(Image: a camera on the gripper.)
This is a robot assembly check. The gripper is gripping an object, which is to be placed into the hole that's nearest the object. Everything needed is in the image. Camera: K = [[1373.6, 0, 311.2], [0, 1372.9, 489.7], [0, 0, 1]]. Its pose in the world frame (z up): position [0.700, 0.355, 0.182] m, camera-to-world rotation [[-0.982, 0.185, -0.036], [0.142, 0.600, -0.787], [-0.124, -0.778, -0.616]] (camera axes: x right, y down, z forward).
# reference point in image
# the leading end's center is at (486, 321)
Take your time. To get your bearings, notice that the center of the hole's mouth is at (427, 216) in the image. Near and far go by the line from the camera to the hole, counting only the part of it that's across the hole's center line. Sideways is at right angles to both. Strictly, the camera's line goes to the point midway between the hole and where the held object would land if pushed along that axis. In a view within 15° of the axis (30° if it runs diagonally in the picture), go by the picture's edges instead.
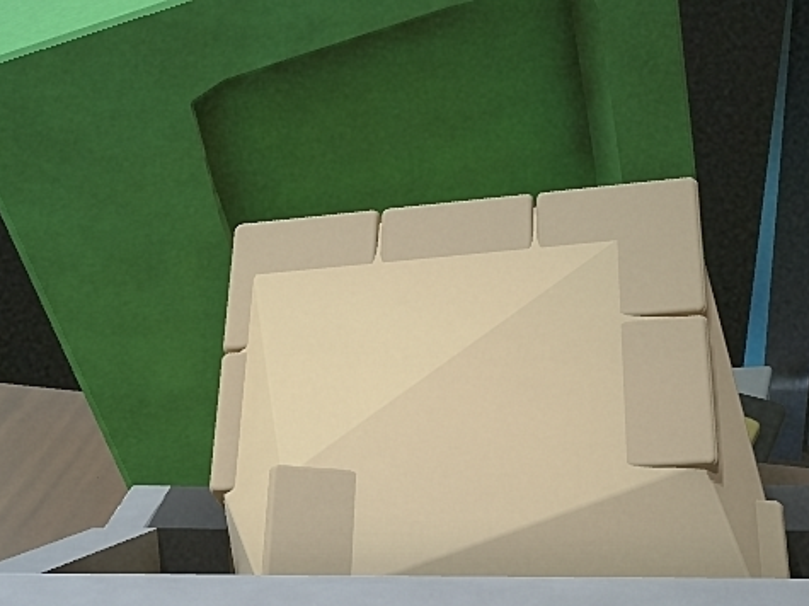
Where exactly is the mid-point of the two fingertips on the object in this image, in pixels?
(487, 537)
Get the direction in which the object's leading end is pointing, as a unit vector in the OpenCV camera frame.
[0.06, -0.91, 0.42]
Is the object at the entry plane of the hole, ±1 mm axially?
no
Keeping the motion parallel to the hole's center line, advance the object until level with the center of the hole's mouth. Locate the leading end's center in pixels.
(439, 223)
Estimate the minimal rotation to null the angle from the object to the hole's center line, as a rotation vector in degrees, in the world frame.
[26, 0, 14]
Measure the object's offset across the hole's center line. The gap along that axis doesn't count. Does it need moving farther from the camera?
No.
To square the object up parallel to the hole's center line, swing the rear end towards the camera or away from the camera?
towards
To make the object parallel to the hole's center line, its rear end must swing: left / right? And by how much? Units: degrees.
21° right
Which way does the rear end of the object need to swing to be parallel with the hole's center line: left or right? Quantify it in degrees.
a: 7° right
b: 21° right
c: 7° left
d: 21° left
b
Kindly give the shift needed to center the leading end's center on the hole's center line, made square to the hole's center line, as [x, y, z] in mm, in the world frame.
[1.7, 0.0, 1.7]
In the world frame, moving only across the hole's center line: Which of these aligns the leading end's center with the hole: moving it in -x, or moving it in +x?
+x
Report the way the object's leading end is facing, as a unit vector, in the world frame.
[-0.24, -0.87, 0.44]
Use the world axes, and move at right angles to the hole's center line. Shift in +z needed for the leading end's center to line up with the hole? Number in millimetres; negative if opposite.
+1.7
